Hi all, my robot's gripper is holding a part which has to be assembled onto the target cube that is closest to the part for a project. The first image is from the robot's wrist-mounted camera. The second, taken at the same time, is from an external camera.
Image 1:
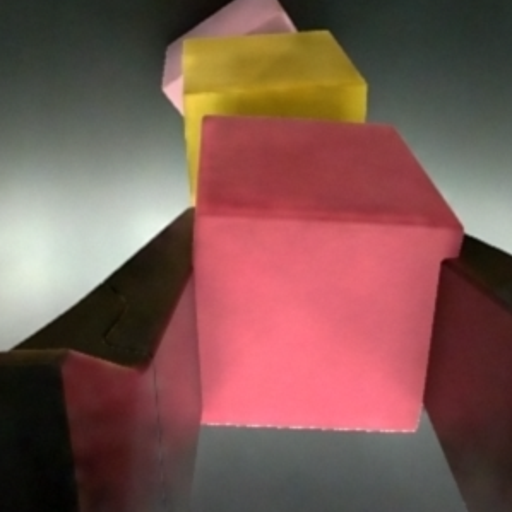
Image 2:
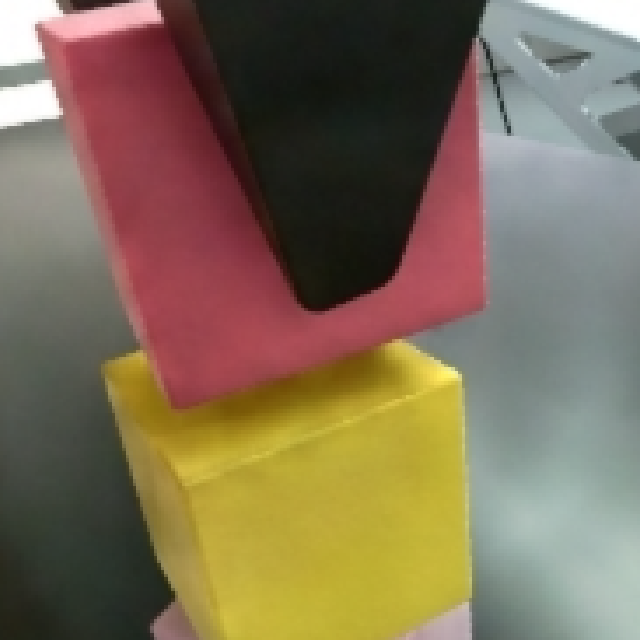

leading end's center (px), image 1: (287, 204)
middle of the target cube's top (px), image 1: (276, 169)
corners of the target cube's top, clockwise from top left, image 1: (181, 93), (369, 81), (360, 236), (193, 247)
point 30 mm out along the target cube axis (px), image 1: (302, 264)
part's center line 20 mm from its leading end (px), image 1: (300, 267)
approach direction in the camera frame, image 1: [-0.05, -0.40, 0.92]
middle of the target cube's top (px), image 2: (265, 366)
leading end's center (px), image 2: (285, 307)
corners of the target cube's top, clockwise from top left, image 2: (96, 362), (322, 290), (466, 371), (178, 484)
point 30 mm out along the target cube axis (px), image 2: (219, 115)
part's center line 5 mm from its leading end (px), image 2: (277, 269)
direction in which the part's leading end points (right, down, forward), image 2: [0.15, 0.84, 0.53]
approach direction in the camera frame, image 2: [0.13, 0.87, 0.48]
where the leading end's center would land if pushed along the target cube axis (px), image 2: (292, 352)
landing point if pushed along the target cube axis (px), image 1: (282, 187)

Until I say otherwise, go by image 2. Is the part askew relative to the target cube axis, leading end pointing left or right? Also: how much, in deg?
1° right

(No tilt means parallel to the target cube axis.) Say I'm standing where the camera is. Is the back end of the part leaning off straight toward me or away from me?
Toward

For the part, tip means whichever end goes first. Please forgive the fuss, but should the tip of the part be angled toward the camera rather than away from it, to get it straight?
Yes

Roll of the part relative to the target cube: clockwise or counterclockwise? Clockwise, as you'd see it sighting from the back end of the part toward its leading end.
clockwise

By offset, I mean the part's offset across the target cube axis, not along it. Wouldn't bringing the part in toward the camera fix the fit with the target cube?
Yes
